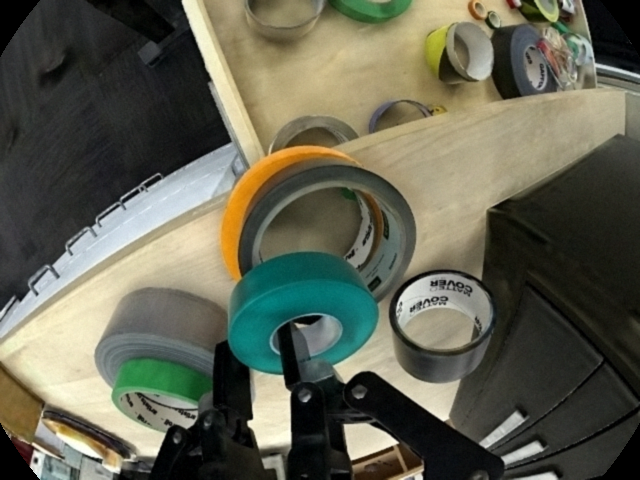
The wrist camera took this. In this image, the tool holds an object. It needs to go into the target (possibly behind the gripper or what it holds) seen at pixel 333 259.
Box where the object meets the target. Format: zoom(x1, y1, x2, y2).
zoom(160, 60, 540, 440)
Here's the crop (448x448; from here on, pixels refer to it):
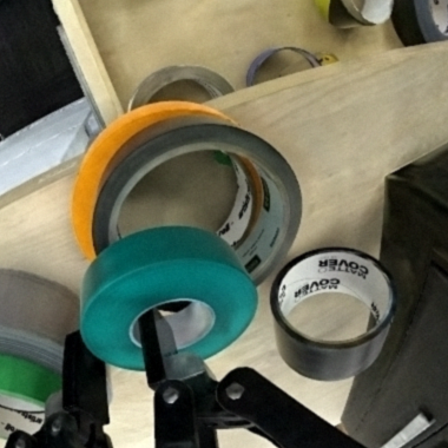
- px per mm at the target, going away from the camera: 1.9
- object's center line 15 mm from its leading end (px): (170, 319)
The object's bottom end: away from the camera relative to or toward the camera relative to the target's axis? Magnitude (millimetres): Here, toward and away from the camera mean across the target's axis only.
away, 18.0 mm
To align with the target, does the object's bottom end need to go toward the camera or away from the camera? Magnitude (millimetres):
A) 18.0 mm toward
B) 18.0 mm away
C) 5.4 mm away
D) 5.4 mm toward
A
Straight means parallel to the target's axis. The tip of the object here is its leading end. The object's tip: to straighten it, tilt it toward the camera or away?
Away, by 4.3°.
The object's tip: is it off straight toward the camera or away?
Toward, by 4.3°.
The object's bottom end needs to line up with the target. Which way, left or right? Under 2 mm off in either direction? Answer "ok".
right
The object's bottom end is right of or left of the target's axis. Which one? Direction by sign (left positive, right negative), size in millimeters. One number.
24.7
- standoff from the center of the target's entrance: 7.0 mm
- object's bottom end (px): (163, 293)
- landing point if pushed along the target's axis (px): (161, 282)
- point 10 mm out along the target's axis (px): (210, 248)
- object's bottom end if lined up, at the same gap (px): (208, 244)
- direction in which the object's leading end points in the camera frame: [-0.25, -0.52, 0.82]
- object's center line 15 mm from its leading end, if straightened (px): (169, 317)
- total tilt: 4.4°
